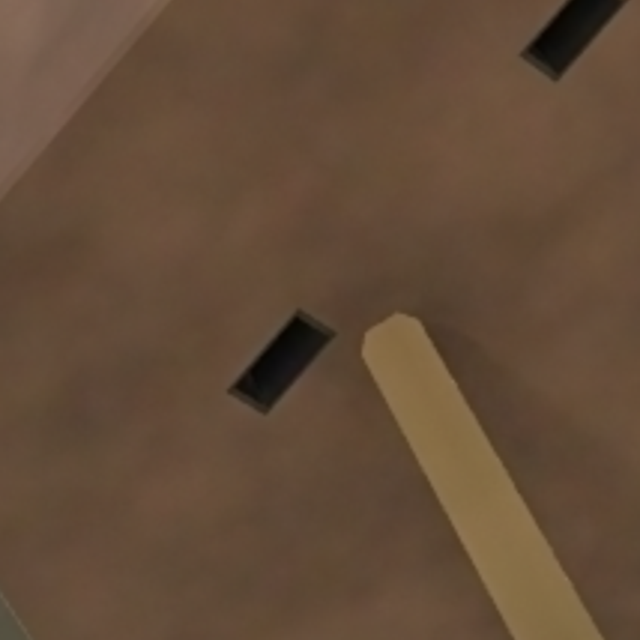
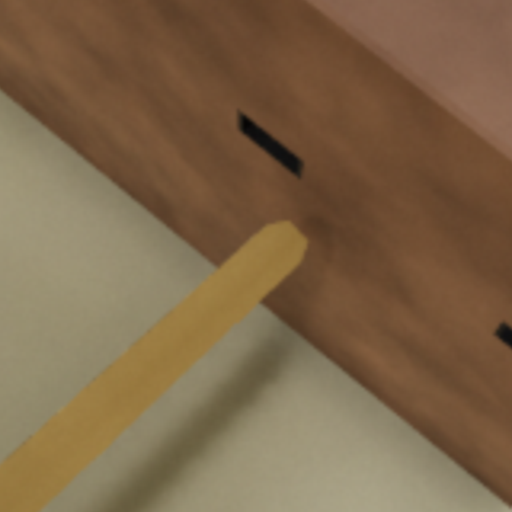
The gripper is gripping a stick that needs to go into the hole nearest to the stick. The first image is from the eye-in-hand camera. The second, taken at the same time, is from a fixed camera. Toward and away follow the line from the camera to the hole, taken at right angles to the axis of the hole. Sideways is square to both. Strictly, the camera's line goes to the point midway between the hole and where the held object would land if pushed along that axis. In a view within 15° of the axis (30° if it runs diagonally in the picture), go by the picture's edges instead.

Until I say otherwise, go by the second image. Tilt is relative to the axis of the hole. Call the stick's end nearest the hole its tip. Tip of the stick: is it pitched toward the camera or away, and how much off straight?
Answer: Toward, 1.8°
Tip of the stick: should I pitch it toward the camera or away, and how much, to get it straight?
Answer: Away, 1.8°
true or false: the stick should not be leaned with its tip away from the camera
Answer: false
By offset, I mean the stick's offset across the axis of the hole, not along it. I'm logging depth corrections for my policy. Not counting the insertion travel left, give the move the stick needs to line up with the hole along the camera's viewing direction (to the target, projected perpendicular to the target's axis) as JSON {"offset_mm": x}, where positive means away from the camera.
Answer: {"offset_mm": 1}
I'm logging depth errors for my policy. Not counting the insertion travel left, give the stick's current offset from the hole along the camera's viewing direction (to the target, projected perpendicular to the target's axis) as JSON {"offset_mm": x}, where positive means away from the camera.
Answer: {"offset_mm": -1}
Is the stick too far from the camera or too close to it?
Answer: Too close to the camera, by 1 mm.
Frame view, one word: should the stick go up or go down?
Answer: up
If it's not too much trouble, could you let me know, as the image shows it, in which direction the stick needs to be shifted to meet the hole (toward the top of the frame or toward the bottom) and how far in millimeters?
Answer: Toward the top of the frame, 9 mm
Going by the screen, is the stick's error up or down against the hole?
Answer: The error is down on the screen.
